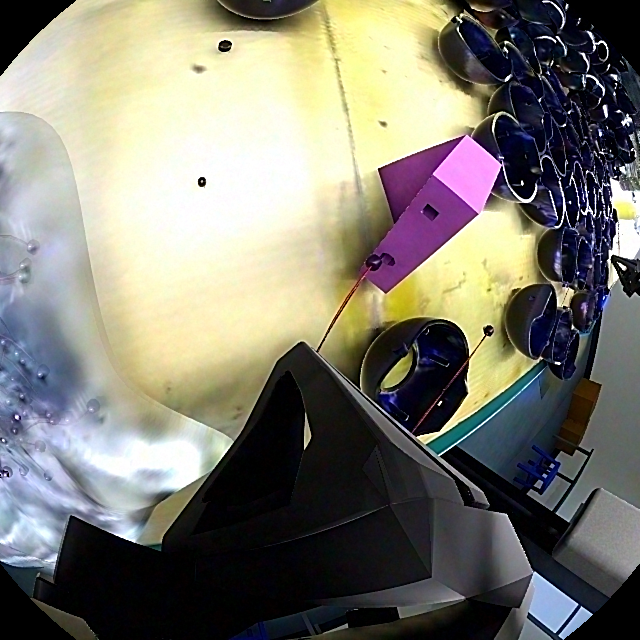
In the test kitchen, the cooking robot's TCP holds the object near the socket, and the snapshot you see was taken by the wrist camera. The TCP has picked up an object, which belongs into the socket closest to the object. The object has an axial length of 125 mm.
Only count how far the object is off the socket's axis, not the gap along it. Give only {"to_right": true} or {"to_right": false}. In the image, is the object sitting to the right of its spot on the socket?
{"to_right": false}
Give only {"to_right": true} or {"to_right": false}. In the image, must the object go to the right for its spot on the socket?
{"to_right": true}
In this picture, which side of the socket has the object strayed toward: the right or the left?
It has strayed toward the left.
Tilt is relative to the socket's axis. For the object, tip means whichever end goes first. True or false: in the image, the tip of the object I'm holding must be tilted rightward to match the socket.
True
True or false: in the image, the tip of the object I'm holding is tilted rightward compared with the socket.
False
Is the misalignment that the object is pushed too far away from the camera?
Yes
